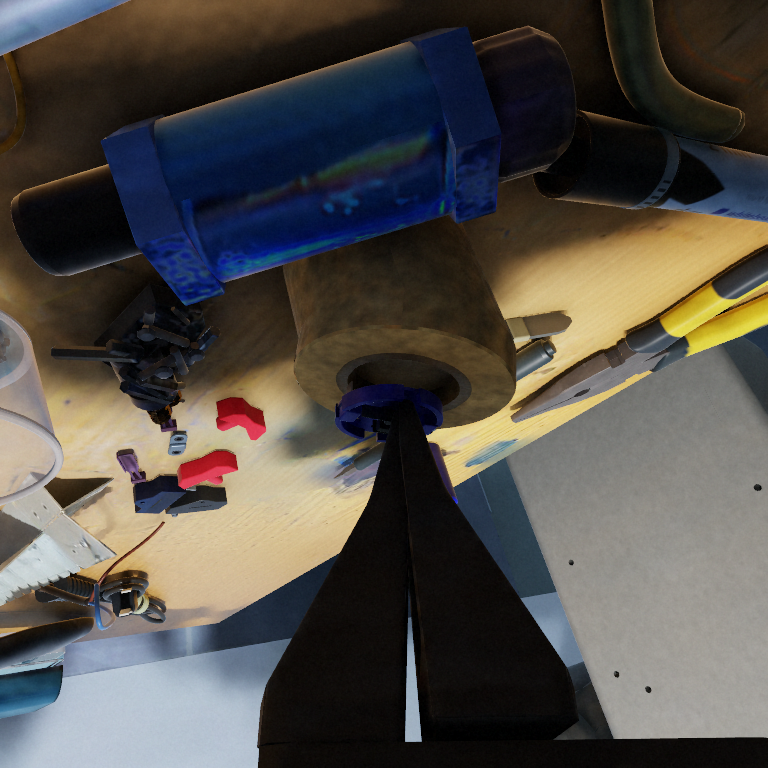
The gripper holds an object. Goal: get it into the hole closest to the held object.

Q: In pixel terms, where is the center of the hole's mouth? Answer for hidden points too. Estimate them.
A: (403, 387)
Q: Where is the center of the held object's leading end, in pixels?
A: (388, 391)
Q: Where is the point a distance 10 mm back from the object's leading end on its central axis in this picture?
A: (389, 426)
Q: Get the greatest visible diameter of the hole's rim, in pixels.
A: 112
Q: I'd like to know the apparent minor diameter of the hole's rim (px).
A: 50
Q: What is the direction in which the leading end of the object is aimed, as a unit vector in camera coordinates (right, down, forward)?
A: [-0.01, -0.89, 0.46]
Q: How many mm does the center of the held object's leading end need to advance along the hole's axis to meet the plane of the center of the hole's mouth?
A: 2.9 mm
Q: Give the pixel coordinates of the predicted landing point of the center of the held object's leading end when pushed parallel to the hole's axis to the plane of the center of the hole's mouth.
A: (389, 381)
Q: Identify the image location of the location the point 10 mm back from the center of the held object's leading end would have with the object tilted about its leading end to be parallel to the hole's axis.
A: (384, 426)
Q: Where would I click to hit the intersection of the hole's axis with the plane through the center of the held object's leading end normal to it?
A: (402, 396)
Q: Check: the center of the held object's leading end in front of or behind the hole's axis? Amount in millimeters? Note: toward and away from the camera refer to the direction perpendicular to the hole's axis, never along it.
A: 2.7 mm in front
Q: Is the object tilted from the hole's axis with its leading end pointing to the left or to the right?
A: left
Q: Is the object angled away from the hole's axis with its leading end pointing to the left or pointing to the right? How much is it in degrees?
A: 6° left
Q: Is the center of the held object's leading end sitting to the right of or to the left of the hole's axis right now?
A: left
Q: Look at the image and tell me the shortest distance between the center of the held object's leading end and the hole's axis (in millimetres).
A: 4.6
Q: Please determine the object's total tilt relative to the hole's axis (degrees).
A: 6
